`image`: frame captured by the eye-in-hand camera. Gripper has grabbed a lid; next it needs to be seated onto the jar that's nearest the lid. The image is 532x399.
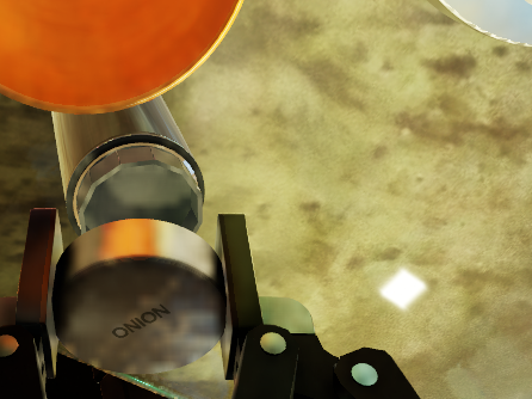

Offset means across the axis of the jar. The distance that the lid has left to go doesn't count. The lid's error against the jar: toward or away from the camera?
Toward
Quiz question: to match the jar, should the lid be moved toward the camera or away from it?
Away from it
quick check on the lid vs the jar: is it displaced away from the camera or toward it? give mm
toward the camera, 1.5 mm
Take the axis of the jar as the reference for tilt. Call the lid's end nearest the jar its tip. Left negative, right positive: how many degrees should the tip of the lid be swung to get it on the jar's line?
-11°
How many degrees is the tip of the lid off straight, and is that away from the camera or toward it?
6°, toward the camera
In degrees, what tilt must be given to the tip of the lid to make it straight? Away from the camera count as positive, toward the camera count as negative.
+6°
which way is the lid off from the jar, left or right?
left
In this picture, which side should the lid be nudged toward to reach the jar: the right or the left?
It should be nudged toward the right.
